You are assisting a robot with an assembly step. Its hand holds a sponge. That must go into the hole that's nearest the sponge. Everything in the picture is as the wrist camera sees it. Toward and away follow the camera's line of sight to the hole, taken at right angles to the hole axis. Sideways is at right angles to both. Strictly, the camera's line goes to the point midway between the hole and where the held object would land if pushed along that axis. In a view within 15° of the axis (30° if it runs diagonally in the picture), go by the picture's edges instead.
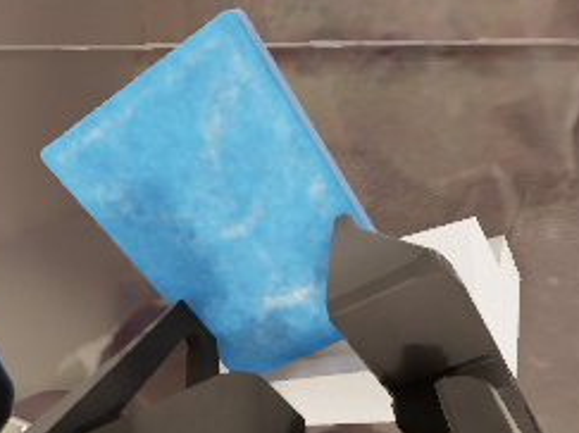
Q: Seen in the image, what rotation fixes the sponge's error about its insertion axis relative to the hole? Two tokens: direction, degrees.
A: clockwise 18
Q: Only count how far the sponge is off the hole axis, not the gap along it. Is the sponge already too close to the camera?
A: Yes
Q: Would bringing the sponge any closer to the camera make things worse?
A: Yes
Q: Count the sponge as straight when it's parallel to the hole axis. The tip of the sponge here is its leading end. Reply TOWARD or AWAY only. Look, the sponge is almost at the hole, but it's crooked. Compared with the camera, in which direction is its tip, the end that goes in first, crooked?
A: TOWARD
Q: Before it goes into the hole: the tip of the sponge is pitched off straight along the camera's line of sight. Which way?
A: Toward the lens
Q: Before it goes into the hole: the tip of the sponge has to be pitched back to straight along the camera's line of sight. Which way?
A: Away from the lens
